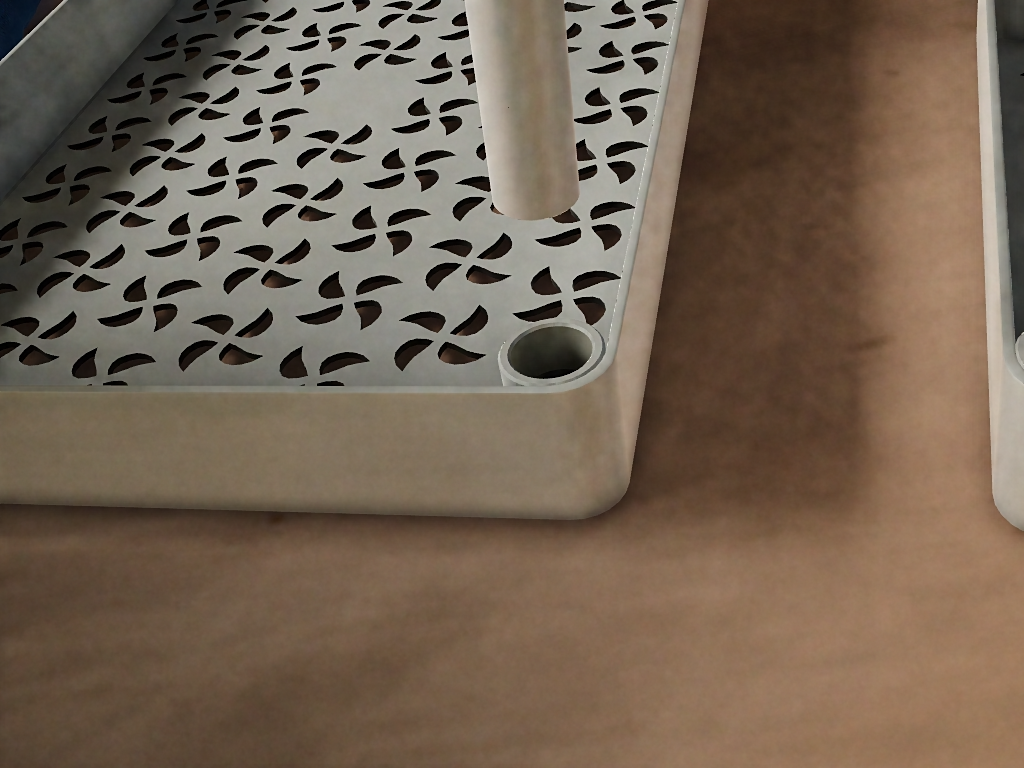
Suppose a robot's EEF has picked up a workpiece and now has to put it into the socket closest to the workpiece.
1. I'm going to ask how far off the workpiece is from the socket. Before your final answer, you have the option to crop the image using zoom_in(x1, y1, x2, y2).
zoom_in(340, 60, 810, 530)
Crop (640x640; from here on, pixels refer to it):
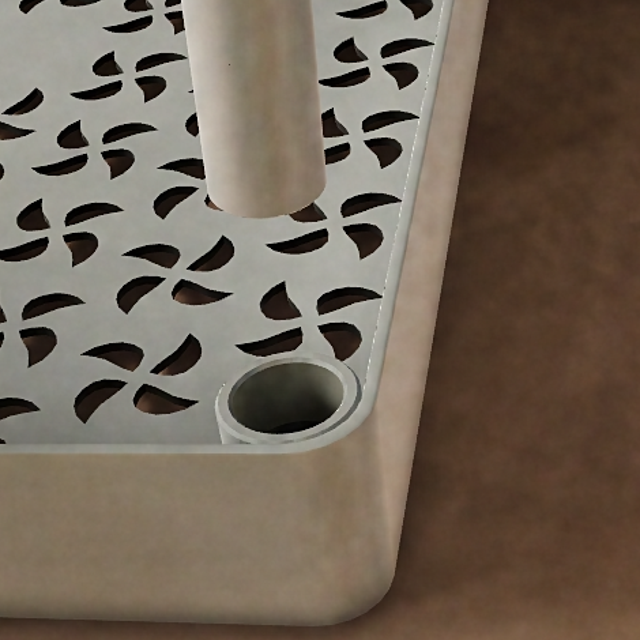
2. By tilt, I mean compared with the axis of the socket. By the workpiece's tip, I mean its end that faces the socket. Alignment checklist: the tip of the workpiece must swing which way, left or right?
right
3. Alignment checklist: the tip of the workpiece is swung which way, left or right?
left
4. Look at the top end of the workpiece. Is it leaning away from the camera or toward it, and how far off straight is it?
Toward the camera, 2 degrees
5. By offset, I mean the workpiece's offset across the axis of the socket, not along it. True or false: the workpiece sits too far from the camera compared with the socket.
True
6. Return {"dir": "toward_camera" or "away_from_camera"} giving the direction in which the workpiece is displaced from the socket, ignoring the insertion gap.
{"dir": "away_from_camera"}
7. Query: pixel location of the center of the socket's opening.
(287, 395)
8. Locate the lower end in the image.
(267, 186)
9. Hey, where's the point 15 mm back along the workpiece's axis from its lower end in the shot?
(252, 54)
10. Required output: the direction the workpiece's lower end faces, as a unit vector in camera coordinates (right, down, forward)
[0.11, 0.74, 0.66]
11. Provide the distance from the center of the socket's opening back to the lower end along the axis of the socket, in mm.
24.2 mm
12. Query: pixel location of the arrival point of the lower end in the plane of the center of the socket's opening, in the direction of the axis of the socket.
(299, 371)
